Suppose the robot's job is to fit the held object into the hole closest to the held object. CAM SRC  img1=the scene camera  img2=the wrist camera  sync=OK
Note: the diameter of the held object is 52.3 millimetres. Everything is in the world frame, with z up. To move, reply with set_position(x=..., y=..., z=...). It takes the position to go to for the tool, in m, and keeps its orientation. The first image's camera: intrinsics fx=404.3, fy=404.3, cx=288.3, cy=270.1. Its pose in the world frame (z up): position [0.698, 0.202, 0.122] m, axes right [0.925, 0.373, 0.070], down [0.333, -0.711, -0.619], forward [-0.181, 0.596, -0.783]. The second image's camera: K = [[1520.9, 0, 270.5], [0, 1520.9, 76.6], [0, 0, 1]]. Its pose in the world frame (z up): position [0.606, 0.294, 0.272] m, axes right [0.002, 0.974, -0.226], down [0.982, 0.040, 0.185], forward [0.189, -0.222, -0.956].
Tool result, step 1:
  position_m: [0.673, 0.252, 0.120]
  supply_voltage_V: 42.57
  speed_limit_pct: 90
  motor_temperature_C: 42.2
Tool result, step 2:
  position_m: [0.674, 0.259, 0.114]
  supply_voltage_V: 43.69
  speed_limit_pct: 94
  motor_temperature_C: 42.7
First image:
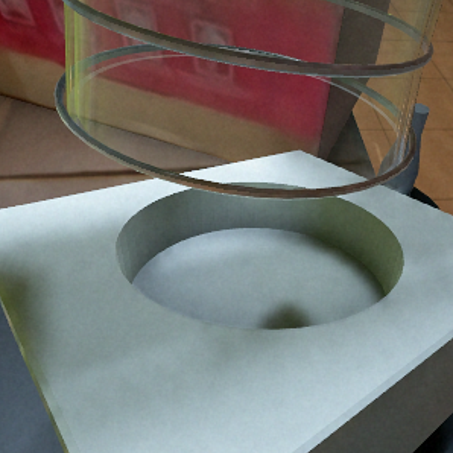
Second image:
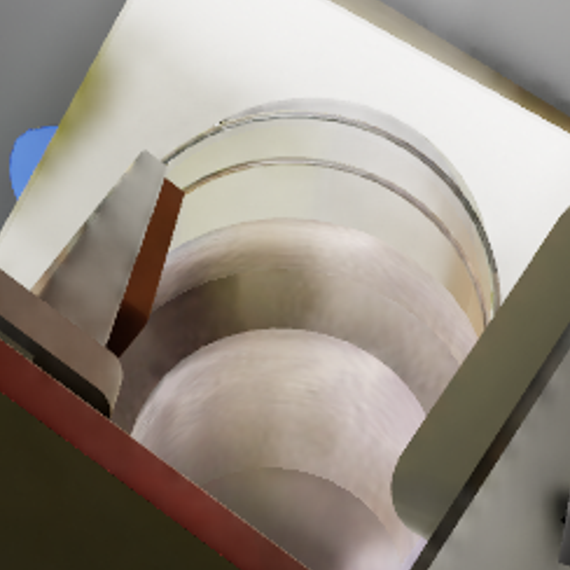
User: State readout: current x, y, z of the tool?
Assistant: [0.674, 0.259, 0.114]
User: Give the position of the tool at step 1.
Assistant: [0.673, 0.252, 0.120]
